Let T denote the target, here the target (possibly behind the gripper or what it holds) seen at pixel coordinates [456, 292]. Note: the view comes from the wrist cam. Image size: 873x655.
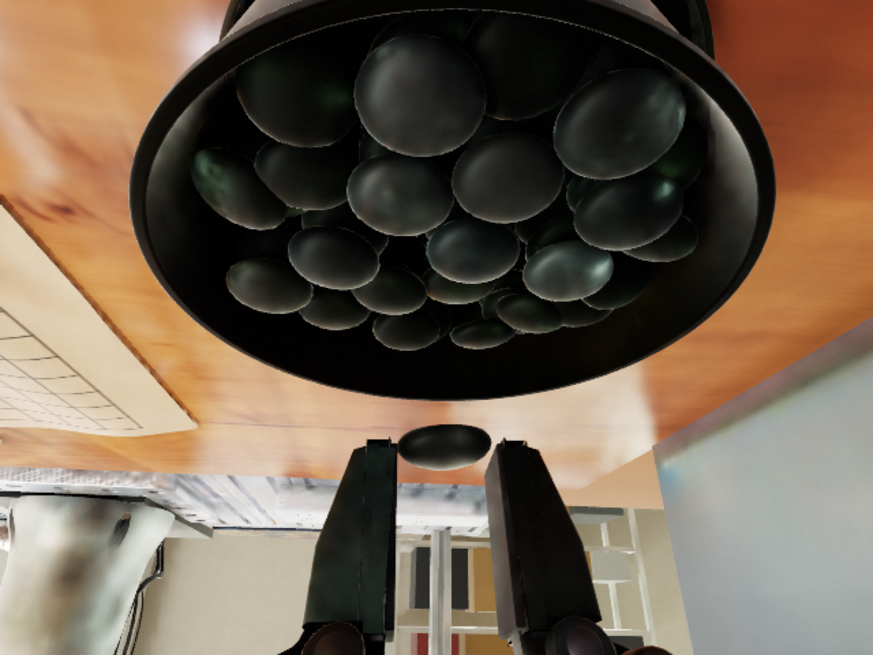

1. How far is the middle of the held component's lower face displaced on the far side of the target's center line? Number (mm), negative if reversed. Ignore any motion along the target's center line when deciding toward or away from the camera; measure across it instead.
-2.1
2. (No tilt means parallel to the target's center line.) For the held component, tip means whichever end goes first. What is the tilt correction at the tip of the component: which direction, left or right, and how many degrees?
Right, 3.8°
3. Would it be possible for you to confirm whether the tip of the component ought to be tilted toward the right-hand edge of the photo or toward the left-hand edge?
It ought to be tilted toward the right-hand edge.
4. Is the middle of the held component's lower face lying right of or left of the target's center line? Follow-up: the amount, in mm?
left, 3.1 mm
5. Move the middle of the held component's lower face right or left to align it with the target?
right
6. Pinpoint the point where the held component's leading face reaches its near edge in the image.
[443, 421]
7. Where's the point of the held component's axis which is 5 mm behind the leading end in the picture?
[445, 459]
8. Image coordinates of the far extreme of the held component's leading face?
[444, 450]
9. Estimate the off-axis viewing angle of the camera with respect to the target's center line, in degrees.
56.3 degrees
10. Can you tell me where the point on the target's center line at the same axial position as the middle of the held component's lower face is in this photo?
[457, 440]
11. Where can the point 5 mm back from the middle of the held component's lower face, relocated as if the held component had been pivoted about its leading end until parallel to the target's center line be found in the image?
[443, 459]
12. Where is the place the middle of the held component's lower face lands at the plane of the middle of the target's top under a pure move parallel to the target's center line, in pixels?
[444, 288]
